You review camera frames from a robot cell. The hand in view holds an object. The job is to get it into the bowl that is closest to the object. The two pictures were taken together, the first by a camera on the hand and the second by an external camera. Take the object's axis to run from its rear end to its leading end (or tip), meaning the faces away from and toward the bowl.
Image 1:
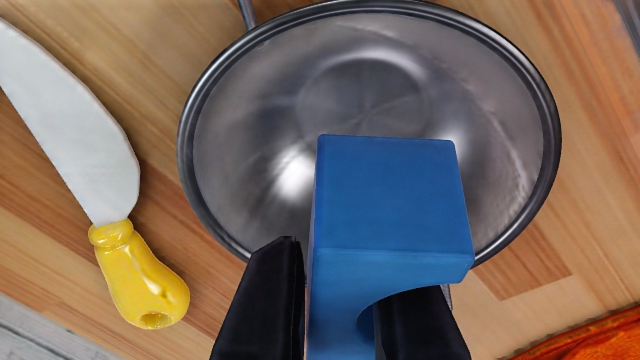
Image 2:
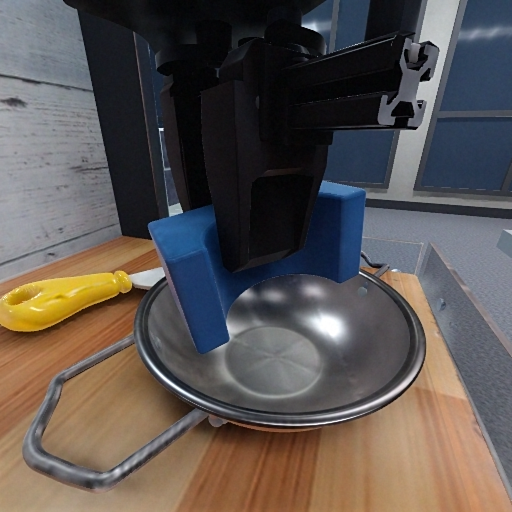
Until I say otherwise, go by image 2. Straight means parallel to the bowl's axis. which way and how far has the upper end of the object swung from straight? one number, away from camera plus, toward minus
-6.7°

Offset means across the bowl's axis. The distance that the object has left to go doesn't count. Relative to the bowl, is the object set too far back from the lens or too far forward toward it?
Too far forward toward the lens, 4.3 mm.

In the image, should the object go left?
No

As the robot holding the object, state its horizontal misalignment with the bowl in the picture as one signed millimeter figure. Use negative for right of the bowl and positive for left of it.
+3.6 mm

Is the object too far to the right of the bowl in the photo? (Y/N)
N

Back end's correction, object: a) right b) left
a

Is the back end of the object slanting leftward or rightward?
It slants leftward.

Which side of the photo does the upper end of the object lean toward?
The left.
